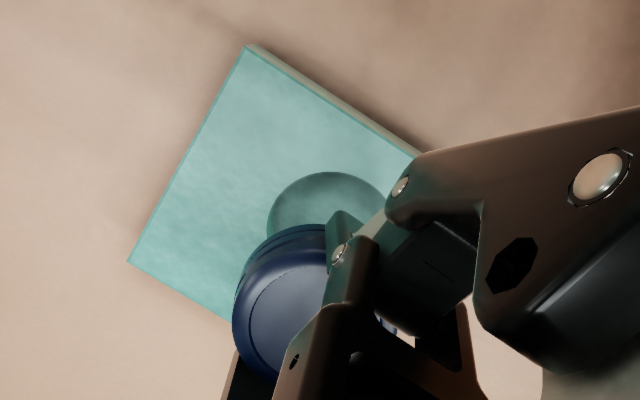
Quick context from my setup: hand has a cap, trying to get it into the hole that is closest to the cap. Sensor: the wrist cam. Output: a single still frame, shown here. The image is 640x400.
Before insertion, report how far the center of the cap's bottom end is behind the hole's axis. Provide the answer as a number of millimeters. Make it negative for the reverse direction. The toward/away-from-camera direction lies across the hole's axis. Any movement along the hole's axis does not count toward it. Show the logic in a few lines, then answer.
Leading end at [313, 293], hole at [331, 235]
Gap along the axis ≈ 30.1 mm
Pushed straight in, it lands at [321, 251]
Its miss has a component of 18.0 px away from the viewer
Scale that way ≈ 2.55 px/mm
Offset = 18.0 / 2.55 = 7.1 mm
Answer: 7.1
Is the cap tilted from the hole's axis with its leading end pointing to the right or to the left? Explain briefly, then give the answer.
Leading end at [313, 293]
10 mm back along its center line: [314, 309]
If it were straight, that would be at [309, 310]
The difference has a component of 4.5 px to the right
At about 3.51 px/mm, that's 4.5 / 3.51 = 1.3 mm
Its back end leans asin(1.3 / 10) = 7° that way, so its leading end points to the left
Answer: Left
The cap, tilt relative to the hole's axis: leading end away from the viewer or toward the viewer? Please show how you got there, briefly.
Leading end at [313, 293]
10 mm back along its center line: [314, 309]
If it were straight, that would be at [309, 310]
The difference has a component of 1.9 px toward the viewer
At about 3.05 px/mm, that's 1.9 / 3.05 = 0.6 mm
Its back end leans asin(0.6 / 10) = 3° that way, so its leading end points away from the viewer
Answer: Away
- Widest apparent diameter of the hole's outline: 131 px
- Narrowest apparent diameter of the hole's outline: 120 px
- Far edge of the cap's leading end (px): [301, 357]
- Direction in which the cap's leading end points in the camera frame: [-0.05, -0.29, 0.96]
